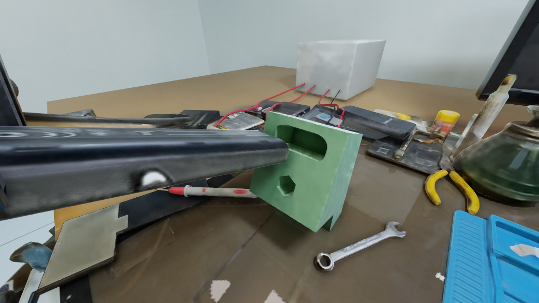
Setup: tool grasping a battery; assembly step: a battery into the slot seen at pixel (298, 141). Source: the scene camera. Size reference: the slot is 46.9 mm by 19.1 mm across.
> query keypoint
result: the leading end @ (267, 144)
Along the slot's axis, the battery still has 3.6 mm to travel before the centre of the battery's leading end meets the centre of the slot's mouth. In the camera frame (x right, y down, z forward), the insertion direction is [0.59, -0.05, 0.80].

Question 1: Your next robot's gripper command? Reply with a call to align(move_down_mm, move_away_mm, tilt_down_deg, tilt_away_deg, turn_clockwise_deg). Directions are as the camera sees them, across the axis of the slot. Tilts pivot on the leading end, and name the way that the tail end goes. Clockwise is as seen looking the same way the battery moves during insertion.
align(-2.2, -27.7, -1, -4, 0)
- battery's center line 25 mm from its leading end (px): (246, 146)
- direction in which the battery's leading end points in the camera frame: [0.64, -0.08, 0.76]
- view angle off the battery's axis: 40.7°
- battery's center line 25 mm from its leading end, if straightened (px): (247, 145)
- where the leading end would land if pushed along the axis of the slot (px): (270, 144)
